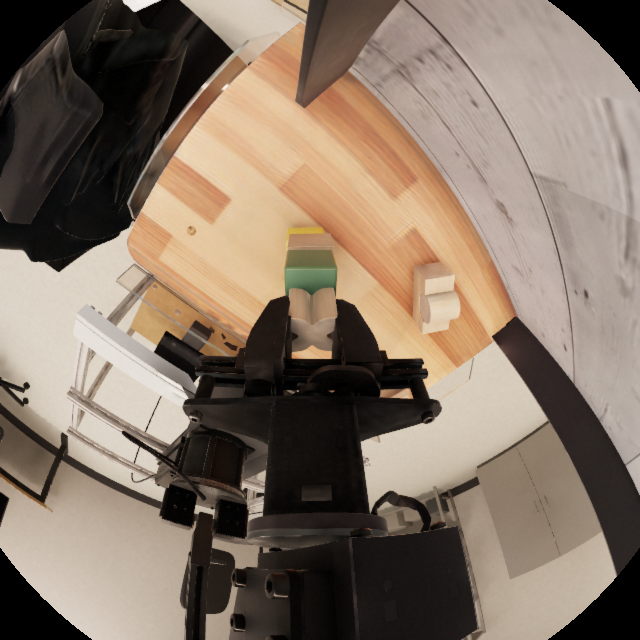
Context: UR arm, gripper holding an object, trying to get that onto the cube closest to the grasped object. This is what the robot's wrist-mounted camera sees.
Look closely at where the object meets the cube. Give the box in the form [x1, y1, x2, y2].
[250, 240, 380, 370]
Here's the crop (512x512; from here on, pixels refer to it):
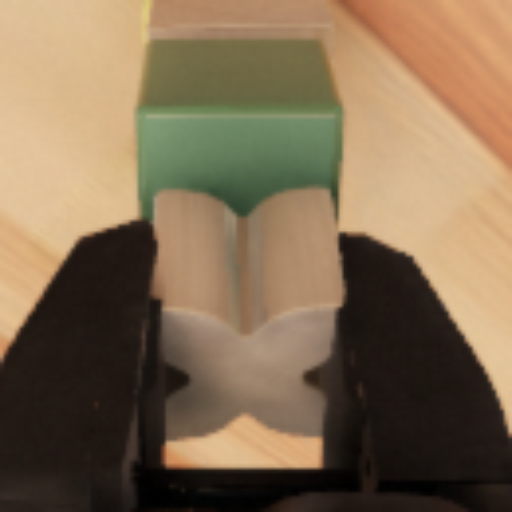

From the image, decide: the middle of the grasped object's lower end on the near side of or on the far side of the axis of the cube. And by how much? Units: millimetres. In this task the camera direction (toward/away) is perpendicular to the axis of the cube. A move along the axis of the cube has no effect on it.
far side, 7 mm

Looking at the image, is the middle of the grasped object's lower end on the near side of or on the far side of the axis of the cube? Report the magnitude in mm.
far side, 7 mm

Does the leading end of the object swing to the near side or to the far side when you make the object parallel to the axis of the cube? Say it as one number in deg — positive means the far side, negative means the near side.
+7.9

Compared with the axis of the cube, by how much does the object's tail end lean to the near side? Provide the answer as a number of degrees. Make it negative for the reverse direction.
-7.9

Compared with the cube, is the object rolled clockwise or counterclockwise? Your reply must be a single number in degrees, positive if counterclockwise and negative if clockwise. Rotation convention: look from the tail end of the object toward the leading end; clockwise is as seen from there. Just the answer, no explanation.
+0.9

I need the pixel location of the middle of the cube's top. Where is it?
[239, 201]

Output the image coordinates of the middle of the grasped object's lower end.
[241, 254]

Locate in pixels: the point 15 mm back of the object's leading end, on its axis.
[243, 327]

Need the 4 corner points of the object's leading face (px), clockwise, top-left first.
[150, 188], [331, 185], [323, 314], [160, 318]

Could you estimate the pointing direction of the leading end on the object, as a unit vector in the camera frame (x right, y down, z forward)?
[-0.04, -0.68, 0.73]

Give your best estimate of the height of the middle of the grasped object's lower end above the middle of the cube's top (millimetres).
2 mm

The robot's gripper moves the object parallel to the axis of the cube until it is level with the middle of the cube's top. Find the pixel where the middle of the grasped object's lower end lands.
[241, 245]

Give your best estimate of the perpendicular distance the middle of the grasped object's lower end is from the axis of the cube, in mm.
7 mm

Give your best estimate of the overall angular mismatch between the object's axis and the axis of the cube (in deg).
8.0 degrees
